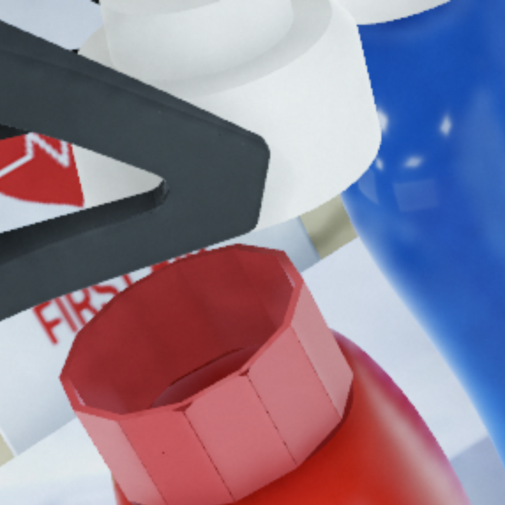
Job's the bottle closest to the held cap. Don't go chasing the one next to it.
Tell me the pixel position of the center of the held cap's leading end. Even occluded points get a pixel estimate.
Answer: (231, 162)
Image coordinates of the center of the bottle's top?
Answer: (179, 329)
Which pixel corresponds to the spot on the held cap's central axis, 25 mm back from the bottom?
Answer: (197, 21)
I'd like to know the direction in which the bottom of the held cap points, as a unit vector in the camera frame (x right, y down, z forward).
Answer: [0.25, 0.80, 0.55]
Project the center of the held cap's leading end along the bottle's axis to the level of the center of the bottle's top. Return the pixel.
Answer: (257, 213)
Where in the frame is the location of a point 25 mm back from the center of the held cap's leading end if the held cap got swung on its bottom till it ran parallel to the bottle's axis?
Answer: (163, 33)
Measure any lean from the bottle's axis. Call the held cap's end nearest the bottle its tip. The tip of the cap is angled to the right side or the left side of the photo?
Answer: It is angled to the left side.
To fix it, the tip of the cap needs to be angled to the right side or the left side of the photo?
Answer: It needs to be angled to the right side.
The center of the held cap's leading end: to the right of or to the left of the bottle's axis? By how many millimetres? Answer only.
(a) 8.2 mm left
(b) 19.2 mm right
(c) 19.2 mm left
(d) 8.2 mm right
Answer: b
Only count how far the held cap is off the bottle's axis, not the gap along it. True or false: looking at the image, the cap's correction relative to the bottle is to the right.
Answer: False
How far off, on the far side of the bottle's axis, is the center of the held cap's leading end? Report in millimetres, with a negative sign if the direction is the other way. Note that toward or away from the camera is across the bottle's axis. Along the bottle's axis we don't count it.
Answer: 20.0
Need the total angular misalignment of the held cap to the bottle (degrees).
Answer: 13 deg
